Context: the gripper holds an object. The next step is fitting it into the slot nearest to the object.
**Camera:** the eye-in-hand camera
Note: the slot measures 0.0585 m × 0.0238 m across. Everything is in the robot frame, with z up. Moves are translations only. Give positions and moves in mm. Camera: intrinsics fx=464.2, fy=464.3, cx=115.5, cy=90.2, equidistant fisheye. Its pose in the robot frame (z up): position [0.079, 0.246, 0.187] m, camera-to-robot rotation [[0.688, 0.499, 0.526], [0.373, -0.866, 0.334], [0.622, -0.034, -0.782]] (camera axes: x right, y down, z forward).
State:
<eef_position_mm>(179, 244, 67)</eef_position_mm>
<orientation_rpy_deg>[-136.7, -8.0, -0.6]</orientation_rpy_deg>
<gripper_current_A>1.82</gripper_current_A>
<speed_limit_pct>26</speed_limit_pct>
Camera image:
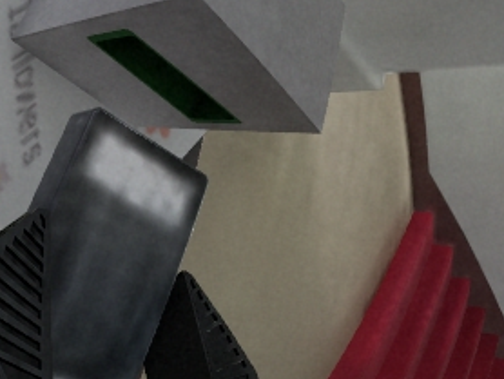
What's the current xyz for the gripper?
(179, 244, 67)
